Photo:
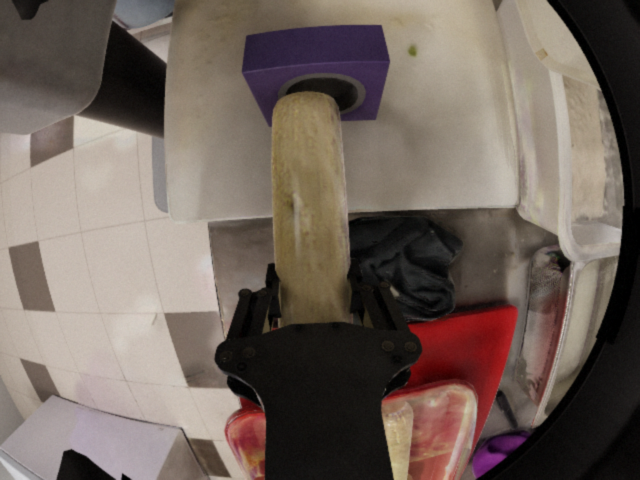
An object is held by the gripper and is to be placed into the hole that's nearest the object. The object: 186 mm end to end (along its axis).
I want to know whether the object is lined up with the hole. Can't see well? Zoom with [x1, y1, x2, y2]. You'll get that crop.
[80, 0, 460, 380]
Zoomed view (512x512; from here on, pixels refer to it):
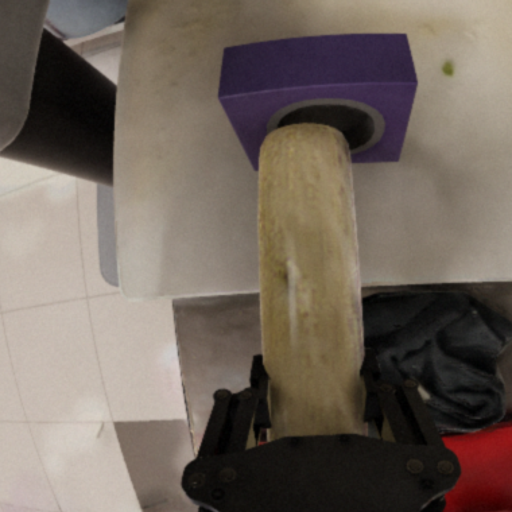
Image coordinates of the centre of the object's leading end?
(304, 138)
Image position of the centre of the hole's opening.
(325, 131)
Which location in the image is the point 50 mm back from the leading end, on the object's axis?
(307, 227)
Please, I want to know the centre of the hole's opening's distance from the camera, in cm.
20.3 cm
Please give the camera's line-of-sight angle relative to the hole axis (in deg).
56°
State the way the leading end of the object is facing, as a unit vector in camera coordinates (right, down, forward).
[-0.05, -0.99, 0.09]
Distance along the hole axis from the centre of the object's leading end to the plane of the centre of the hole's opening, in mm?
1.4 mm
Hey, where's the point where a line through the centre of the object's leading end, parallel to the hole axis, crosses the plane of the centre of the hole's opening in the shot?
(304, 136)
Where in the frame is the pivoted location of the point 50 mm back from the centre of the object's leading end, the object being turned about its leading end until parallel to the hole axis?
(307, 226)
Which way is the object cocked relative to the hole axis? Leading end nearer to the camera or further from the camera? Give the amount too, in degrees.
0°
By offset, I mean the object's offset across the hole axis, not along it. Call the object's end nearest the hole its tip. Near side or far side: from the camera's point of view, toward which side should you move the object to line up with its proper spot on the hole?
Near side
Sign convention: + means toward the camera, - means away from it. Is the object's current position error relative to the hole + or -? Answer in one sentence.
The error is -.
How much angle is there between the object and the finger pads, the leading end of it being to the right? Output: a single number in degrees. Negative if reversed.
0
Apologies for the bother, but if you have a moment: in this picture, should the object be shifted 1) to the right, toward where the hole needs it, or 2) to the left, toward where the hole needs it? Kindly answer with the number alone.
1
